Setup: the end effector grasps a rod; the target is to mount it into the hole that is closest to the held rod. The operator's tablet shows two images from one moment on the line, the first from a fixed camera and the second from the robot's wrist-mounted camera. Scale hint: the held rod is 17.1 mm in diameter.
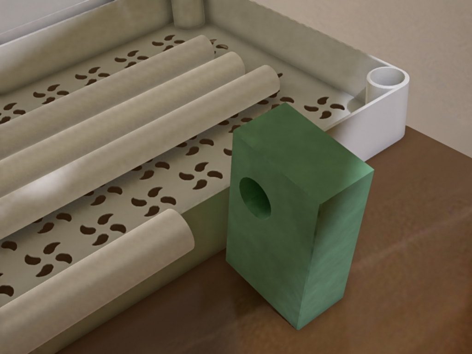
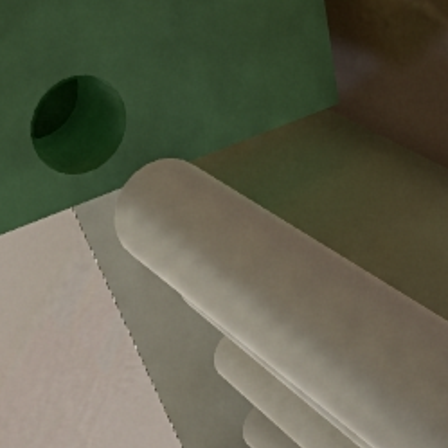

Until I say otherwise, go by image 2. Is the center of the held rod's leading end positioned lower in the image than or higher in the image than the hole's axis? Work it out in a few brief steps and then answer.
Leading end at (163, 210), hole at (79, 125)
Gap along the axis ≈ 31.6 mm
Pushed straight in, it lands at (85, 152)
Its miss has a component of 28.5 px down in the image
Scale that way ≈ 5.38 px/mm
Offset = 28.5 / 5.38 = 5.3 mm
Answer: Lower
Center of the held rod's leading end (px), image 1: (179, 229)
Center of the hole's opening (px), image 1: (254, 198)
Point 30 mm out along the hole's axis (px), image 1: (192, 236)
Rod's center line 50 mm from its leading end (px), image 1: (60, 302)
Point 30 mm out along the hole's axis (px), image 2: (153, 176)
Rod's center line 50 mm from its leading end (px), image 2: (339, 334)
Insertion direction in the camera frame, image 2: [-0.45, -0.30, 0.84]
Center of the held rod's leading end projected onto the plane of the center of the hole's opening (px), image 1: (245, 190)
